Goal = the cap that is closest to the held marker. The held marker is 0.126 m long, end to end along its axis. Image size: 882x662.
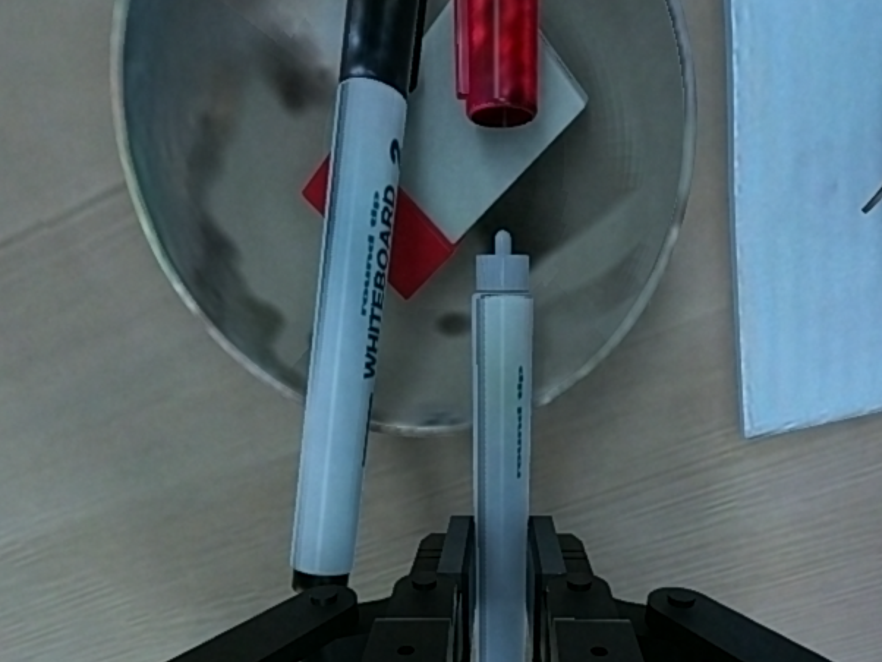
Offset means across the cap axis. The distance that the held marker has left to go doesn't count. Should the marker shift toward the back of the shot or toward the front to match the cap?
Toward the back
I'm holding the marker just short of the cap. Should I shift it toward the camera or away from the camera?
I should shift it away from the camera.
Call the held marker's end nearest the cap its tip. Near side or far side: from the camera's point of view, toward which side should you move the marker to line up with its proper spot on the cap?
Far side
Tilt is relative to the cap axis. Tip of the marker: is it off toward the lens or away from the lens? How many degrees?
Toward the lens, 4.0°
